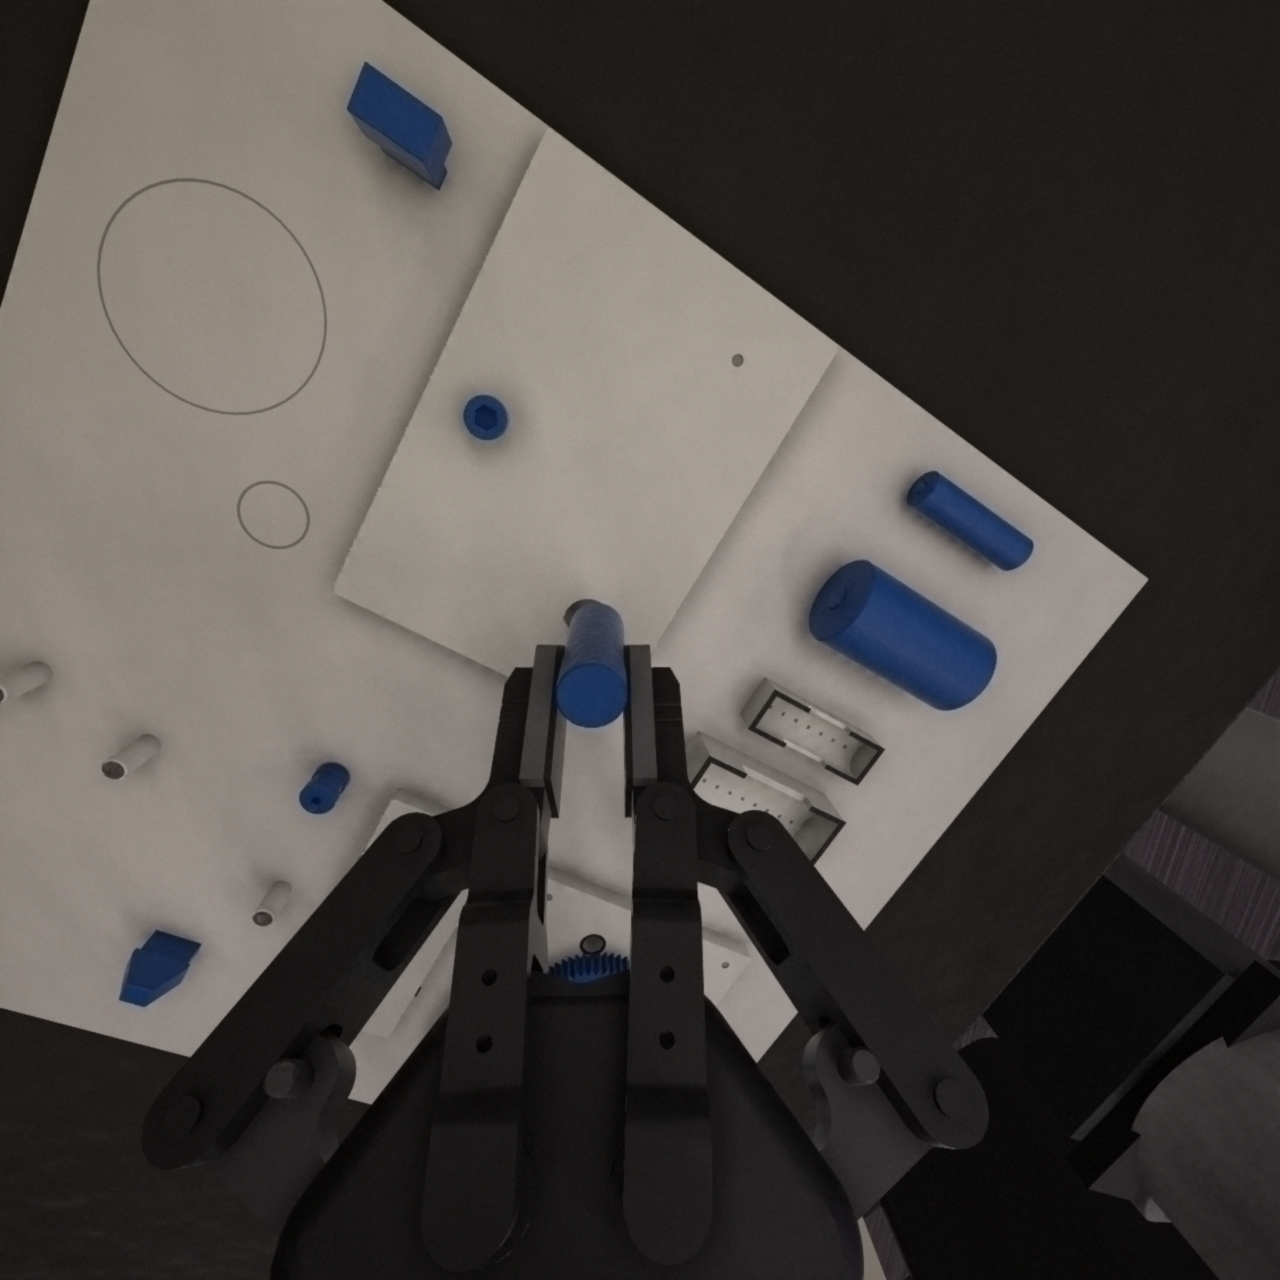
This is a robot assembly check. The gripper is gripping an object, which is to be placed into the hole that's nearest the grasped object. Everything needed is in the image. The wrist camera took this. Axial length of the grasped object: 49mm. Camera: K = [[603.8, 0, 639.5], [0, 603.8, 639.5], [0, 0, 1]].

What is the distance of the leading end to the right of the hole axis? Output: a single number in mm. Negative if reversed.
+2.8

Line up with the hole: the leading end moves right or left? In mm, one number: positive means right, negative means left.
-2.8

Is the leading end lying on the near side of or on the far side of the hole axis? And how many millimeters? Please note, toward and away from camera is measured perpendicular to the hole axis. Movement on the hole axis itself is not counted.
7.3 mm to the near side

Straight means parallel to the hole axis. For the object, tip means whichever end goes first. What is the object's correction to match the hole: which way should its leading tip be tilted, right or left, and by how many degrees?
Left, 4 degrees

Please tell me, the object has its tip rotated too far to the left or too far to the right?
Too far to the right.

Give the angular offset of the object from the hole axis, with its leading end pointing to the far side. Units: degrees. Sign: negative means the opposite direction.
0

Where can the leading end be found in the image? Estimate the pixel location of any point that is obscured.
(597, 628)

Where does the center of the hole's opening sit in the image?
(587, 622)

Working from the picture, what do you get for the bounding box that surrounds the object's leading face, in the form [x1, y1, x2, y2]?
[570, 602, 623, 653]

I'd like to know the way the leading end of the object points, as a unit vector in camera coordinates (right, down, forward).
[-0.04, -0.33, 0.94]

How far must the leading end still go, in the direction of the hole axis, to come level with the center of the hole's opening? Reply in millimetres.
30.2 mm

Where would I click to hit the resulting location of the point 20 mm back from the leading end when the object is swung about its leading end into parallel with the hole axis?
(600, 650)

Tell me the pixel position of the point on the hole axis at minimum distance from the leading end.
(591, 652)

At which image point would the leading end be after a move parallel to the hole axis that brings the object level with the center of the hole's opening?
(592, 601)
